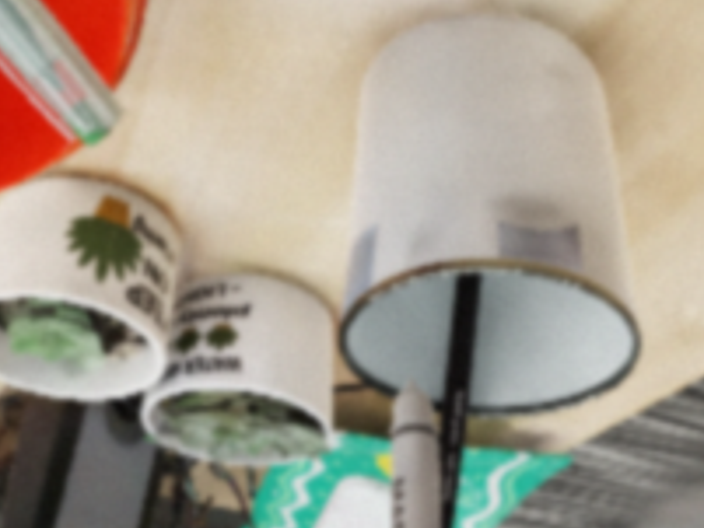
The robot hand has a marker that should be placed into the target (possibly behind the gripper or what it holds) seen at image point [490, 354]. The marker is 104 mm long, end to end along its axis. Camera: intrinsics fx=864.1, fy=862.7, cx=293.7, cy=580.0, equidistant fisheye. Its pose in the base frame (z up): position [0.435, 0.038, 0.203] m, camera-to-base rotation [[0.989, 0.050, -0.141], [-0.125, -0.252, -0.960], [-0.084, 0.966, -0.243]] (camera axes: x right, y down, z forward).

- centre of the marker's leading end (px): (411, 377)
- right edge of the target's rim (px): (632, 361)
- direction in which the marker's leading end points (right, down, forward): [0.03, -0.92, 0.39]
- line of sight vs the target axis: 60.3 deg
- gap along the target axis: 9 mm
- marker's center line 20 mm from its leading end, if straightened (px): (408, 455)
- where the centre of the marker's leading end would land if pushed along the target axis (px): (412, 344)

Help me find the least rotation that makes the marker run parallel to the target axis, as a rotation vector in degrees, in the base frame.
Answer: [9, -4, 0]

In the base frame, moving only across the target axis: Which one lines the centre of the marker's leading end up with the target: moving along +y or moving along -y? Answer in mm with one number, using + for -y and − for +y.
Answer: 3

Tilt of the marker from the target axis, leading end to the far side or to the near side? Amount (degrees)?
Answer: 8.6 deg to the far side

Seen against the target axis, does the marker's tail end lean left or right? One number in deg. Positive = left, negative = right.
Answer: -4.2

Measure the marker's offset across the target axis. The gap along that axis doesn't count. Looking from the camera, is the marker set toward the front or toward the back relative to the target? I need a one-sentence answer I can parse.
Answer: It is set toward the front.

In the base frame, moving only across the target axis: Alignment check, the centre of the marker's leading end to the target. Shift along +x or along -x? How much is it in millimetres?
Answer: 19 mm +x

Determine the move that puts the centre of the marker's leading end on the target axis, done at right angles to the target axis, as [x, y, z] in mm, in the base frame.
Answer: [19.0, -3.4, 0.0]
